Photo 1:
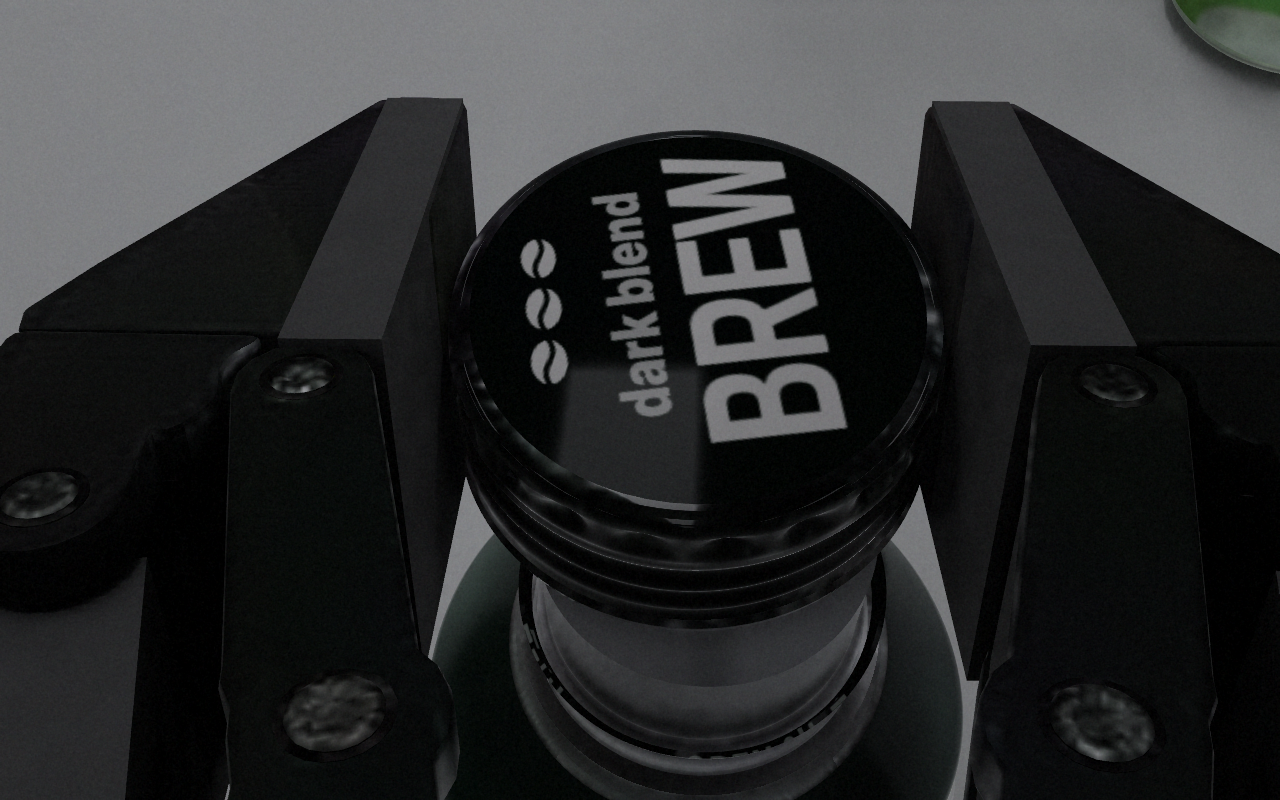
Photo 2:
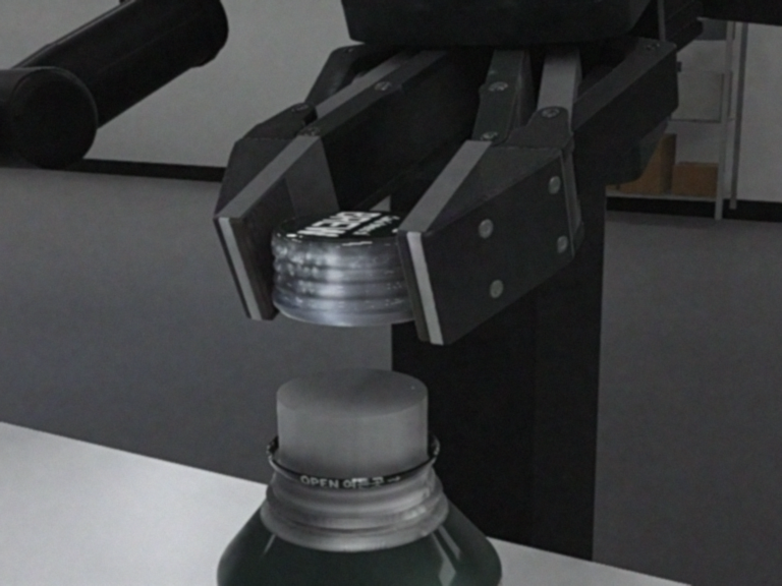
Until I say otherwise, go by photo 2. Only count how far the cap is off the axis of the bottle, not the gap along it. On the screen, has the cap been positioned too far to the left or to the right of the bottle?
It has been positioned too far to the right.
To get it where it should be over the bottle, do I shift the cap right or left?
left
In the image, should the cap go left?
Yes
